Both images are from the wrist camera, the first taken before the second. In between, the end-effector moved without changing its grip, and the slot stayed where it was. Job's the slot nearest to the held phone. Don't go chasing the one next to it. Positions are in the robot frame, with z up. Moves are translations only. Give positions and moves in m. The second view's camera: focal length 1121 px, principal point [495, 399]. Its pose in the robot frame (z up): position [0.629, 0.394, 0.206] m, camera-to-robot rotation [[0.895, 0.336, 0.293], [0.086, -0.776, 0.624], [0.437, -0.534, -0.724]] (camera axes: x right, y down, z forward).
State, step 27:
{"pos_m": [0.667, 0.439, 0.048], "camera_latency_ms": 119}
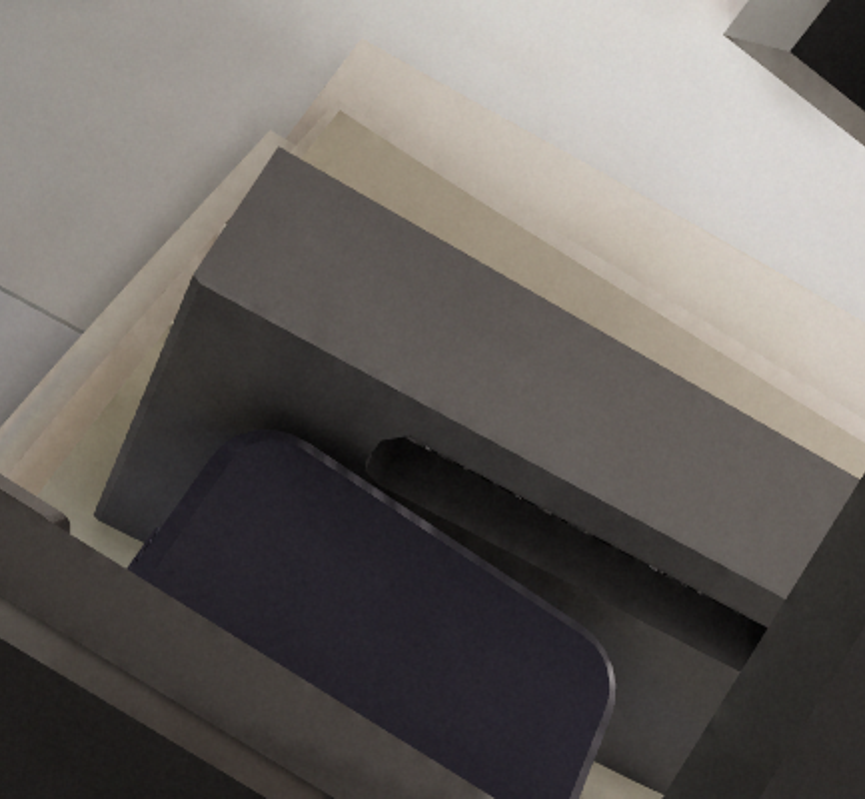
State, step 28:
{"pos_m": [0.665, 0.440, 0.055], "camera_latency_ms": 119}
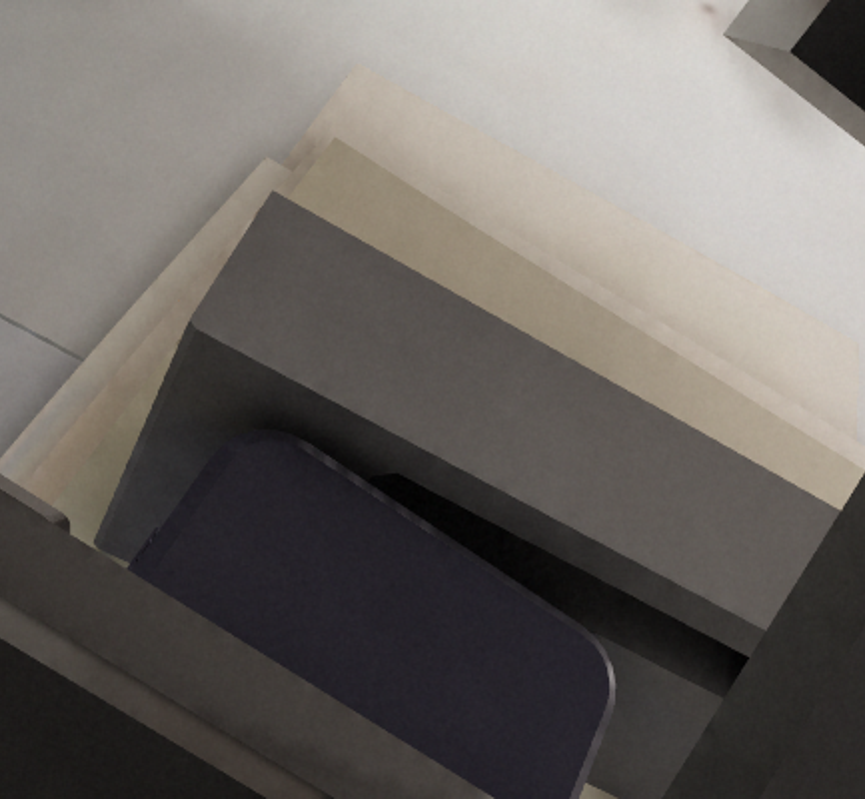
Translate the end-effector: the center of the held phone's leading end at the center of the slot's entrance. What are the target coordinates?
[0.688, 0.439, 0.054]
